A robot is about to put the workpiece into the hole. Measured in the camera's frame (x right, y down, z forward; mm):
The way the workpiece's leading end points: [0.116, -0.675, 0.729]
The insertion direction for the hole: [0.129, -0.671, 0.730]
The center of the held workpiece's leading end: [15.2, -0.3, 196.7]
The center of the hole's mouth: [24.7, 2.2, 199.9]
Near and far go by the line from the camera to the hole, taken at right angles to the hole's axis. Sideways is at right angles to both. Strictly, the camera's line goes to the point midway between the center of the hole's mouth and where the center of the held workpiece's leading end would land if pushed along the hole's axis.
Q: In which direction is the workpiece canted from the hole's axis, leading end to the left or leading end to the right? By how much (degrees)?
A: Left, 0.7°
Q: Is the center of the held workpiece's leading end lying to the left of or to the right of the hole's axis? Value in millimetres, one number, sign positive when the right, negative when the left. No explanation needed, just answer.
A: -9.3
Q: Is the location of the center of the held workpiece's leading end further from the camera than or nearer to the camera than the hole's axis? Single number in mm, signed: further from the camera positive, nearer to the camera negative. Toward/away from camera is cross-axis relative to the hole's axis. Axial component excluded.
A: -4.0
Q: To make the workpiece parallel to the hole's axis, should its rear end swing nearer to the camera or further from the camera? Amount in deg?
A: Nearer, 0.3°
